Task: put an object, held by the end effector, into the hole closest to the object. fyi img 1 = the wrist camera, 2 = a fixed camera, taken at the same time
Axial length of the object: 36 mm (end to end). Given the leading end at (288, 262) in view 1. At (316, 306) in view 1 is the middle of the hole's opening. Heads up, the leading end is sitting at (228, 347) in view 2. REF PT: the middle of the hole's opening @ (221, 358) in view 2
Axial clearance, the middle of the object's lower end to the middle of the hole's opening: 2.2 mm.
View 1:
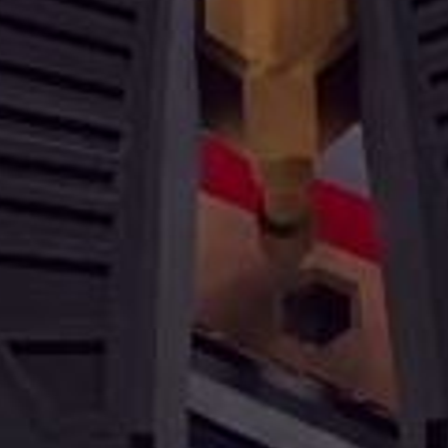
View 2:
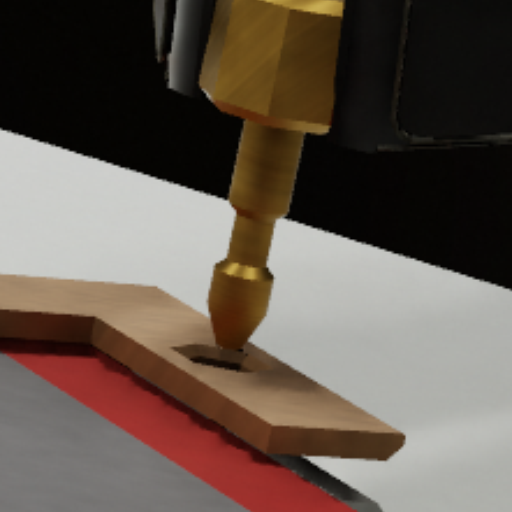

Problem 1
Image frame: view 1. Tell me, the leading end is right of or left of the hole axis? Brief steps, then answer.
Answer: Leading end at (288, 262), hole at (316, 306)
Gap along the axis ≈ 2.2 mm
Pushed straight in, it lands at (288, 275)
Its miss has a component of 27.4 px left
Scale that way ≈ 9.73 px/mm
Offset = 27.4 / 9.73 = 2.8 mm
Answer: Left

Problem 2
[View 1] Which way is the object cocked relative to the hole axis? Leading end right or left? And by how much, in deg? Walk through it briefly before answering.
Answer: Leading end at (288, 262)
30 mm back along its center line: (278, 57)
If it were straight, that would be at (281, 58)
The difference has a component of 3.5 px left
At about 10.91 px/mm, that's 3.5 / 10.91 = 0.3 mm
Its rear end leans asin(0.3 / 30) = 1° that way, so its leading end points right
Answer: Right, 1°

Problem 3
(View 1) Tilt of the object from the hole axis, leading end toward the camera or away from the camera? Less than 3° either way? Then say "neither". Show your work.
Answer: If it were straight, the object would be seen about 37° from end-on
It's seen about 38° from end-on
Its rear end leans 38 - 37 = 1° away from the camera, so its leading end points toward the camera
Answer: neither

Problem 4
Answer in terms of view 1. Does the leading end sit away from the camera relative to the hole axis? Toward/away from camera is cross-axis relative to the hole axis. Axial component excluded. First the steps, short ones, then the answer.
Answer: View 1: leading end at (288, 262), hole at (316, 306)
View 2: leading end at (228, 347), hole at (221, 358)
Let g be the gap along the axis, d the offset away from view 1's camera, and s the offset to the right in view 1
s ≈ -2.8 mm
In view 1 it looks 4.5 mm out along the axis: 0.58 g + 0.81 d + 0.01 s = 4.5
In view 2 it looks 1.2 mm out along the axis: 0.98 g - 0.18 d + 0.11 s = 1.2
Solving: g = 2.3 mm, d = 4.0 mm
Answer: Yes
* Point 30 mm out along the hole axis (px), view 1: (313, 106)
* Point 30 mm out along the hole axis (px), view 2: (281, 61)
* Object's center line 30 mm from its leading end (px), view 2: (290, 49)
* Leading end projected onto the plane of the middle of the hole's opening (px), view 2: (224, 369)

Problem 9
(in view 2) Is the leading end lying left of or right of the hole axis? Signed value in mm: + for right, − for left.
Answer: +0.5

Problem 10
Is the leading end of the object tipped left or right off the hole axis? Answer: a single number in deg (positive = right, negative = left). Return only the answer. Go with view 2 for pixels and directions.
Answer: 0

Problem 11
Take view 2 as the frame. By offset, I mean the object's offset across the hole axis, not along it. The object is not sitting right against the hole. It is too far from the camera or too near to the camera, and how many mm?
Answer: Too near to the camera, by 4.8 mm.
